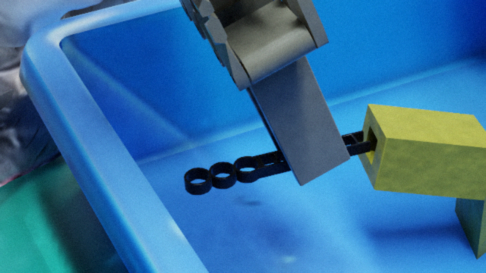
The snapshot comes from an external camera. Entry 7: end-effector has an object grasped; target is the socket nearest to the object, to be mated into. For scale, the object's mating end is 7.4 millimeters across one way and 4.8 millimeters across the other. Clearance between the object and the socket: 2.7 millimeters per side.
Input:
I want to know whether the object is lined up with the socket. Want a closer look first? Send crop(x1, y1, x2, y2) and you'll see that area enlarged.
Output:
crop(320, 70, 420, 170)
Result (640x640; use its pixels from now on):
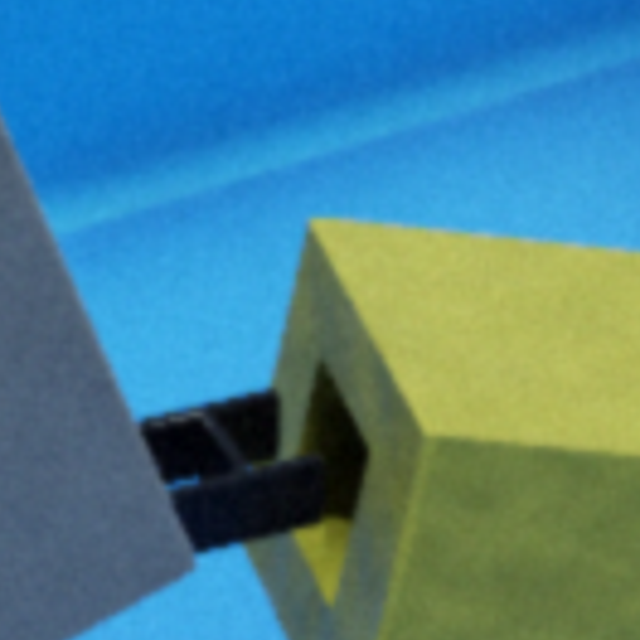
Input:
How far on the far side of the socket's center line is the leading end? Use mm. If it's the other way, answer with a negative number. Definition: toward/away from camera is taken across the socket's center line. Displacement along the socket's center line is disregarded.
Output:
-2.5
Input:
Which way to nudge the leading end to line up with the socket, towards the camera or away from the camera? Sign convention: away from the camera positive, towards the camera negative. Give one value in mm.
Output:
+2.5
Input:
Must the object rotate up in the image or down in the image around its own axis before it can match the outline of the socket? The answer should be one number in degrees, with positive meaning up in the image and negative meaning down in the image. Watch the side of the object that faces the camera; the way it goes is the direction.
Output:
+11
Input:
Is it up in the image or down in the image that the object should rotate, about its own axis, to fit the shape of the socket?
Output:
Up
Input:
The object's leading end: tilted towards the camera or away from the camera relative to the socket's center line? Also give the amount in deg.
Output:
3° away
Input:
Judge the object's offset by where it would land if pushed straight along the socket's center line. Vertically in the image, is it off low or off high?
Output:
High
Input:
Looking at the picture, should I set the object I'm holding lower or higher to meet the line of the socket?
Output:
lower
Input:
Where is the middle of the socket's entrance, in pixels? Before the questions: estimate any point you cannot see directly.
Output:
[325, 482]
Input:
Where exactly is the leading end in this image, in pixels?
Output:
[298, 455]
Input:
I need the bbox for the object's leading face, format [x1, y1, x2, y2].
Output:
[272, 385, 324, 525]
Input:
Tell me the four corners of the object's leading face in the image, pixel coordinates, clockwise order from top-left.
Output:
[274, 385], [324, 459], [322, 525], [272, 451]
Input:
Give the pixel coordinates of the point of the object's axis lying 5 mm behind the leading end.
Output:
[216, 474]
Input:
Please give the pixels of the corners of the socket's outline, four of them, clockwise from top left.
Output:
[320, 354], [370, 450], [331, 611], [283, 512]
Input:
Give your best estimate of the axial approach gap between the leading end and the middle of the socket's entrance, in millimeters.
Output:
2.6
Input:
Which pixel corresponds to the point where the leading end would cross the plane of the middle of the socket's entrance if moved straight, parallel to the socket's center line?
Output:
[341, 459]
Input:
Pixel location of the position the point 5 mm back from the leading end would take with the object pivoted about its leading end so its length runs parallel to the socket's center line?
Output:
[214, 446]
